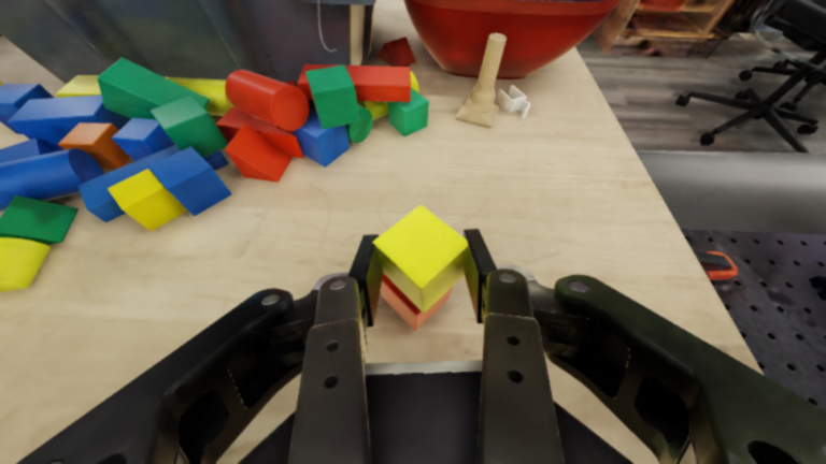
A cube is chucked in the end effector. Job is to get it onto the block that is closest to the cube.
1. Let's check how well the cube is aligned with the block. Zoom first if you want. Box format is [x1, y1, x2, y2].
[320, 150, 510, 340]
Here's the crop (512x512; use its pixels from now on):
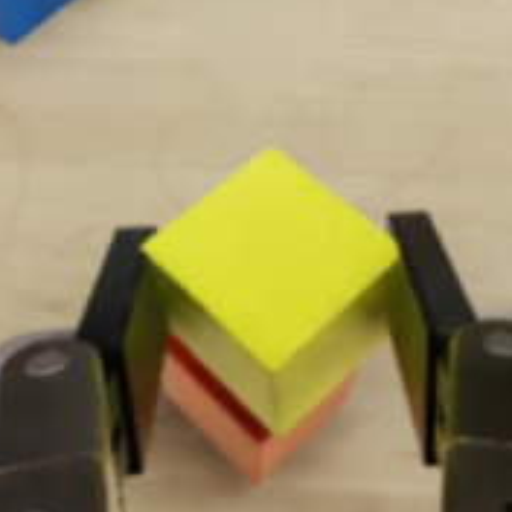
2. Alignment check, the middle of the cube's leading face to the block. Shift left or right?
left
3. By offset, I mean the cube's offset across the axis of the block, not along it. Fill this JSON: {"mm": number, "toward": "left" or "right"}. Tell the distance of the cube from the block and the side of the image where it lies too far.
{"mm": 3.2, "toward": "right"}
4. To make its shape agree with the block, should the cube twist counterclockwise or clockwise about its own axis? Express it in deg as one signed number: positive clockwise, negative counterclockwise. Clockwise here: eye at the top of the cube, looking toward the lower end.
-1
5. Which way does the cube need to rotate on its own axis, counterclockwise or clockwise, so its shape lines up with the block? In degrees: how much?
counterclockwise, 1°
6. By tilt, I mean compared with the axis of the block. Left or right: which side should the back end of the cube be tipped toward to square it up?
Right
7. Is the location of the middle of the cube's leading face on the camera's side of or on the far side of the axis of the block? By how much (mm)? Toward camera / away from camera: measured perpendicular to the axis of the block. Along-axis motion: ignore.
camera's side, 1.9 mm
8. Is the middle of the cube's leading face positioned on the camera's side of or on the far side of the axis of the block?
camera's side
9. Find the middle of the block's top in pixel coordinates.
(260, 338)
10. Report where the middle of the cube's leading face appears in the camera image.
(278, 330)
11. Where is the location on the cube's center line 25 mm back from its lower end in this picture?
(272, 261)
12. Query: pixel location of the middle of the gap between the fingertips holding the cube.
(273, 270)
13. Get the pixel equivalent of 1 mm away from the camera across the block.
4.7
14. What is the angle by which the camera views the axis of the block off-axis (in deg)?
25°
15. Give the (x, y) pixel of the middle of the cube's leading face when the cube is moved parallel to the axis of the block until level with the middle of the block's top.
(276, 349)
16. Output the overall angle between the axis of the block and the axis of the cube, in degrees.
5°
